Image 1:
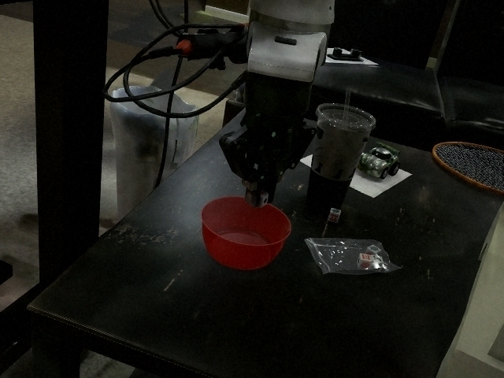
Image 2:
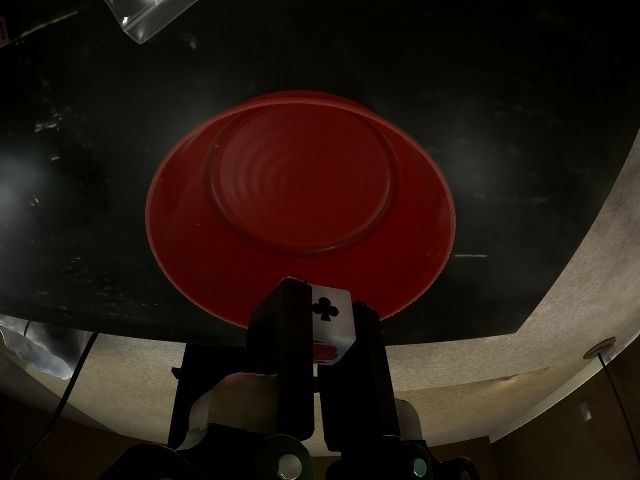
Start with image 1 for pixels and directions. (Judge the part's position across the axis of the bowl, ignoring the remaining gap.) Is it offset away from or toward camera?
Toward
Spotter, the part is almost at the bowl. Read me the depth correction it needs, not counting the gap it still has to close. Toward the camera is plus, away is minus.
-8.0 mm
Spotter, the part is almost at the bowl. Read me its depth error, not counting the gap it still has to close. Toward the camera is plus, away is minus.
+8.0 mm
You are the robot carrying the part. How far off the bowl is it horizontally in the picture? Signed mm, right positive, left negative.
+11.7 mm
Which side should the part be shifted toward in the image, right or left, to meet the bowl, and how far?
Left, 11.7 mm
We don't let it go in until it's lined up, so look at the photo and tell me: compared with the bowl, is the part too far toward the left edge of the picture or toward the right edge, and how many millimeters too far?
Toward the right edge, 11.7 mm
